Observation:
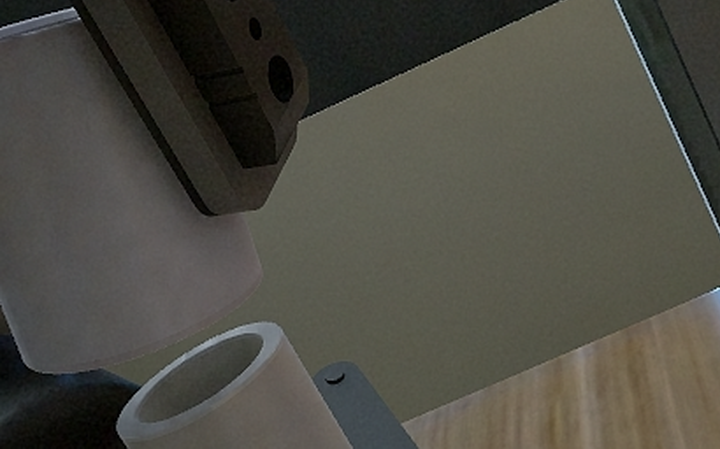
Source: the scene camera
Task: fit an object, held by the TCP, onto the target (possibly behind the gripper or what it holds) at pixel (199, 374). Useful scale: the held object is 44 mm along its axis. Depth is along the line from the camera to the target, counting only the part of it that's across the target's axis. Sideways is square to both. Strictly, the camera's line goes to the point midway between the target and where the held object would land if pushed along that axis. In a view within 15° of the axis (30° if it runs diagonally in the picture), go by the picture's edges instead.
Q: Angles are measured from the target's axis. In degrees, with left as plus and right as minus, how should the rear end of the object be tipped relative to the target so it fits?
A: +10°

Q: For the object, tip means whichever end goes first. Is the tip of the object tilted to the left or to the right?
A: The tip is tilted to the left.

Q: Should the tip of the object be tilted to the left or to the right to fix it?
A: The tip should be tilted to the right.

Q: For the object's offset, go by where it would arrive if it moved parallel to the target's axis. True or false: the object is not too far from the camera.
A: True

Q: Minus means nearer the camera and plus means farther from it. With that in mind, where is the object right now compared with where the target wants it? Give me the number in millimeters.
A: -2.4 mm

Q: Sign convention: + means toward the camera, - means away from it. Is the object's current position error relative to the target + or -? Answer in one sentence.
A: The error is +.

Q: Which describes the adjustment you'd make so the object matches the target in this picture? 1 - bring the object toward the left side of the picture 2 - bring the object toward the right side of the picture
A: 2

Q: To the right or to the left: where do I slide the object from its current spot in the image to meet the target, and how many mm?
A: To the right, 1.6 mm
